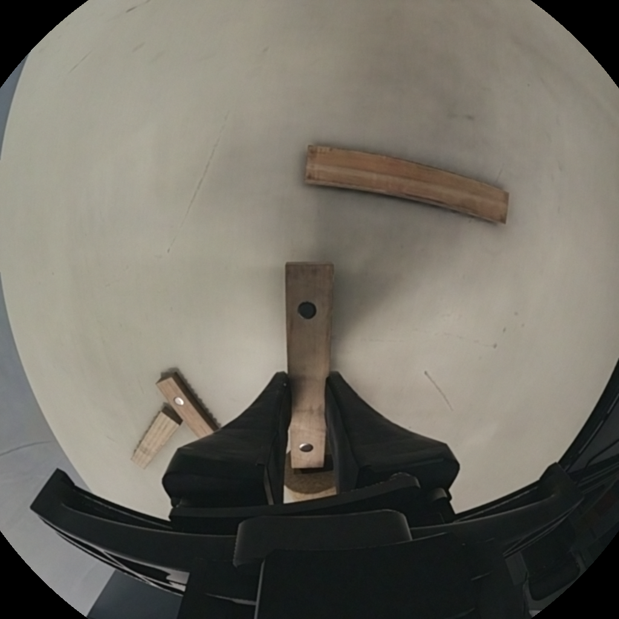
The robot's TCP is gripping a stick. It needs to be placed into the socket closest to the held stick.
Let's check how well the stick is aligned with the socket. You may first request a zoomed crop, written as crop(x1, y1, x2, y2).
crop(210, 350, 360, 500)
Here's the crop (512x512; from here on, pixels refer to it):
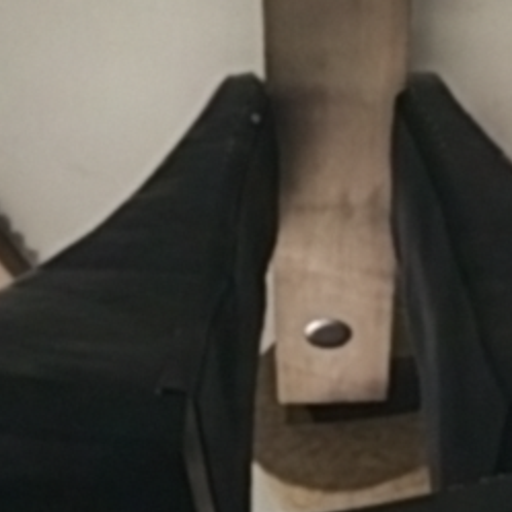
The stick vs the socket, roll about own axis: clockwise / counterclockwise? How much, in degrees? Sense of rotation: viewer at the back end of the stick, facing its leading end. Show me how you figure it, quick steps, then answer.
Across its leading end, its midline runs from (279, 387) to (385, 385)
Matched to the socket, that would run from (279, 384) to (385, 388)
So it's rolled about 4° counterclockwise
=> counterclockwise, 4°
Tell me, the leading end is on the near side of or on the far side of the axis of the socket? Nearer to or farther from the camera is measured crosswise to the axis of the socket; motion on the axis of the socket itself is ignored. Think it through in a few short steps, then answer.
Leading end at (332, 386), socket at (352, 391)
Gap along the axis ≈ 5.0 mm
Pushed straight in, it lands at (339, 403)
Its miss has a component of 6.7 px to the near side
Scale that way ≈ 4.36 px/mm
Offset = 6.7 / 4.36 = 1.5 mm
=> near side
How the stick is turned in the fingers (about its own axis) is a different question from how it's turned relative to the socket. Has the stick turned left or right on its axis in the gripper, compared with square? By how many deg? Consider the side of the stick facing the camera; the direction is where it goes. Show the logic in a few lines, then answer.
Across its leading end, its midline runs from (279, 387) to (385, 385)
Square in the fingers, that would run from (279, 387) to (385, 385)
So it's rolled about 0°
=> 0°
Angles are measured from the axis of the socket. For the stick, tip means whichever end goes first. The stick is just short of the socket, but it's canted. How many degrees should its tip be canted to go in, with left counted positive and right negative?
-13°
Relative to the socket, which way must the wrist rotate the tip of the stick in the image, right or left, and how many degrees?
Right, 13 degrees
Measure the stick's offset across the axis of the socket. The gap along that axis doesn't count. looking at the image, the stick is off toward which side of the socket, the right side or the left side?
the left side
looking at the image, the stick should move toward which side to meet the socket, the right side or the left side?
the right side
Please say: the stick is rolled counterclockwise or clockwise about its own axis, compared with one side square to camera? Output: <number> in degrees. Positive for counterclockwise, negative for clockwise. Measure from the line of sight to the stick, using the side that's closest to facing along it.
2
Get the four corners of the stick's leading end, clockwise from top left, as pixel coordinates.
(279, 371), (383, 369), (386, 401), (278, 403)
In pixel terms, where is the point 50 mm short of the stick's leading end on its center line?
(333, 156)
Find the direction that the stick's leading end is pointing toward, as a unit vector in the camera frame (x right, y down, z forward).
[-0.01, 0.95, 0.31]
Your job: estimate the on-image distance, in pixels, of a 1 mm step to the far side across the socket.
4.3
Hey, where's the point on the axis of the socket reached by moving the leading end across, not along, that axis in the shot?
(346, 374)
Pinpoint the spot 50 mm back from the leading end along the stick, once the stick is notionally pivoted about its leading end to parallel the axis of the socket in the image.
(243, 164)
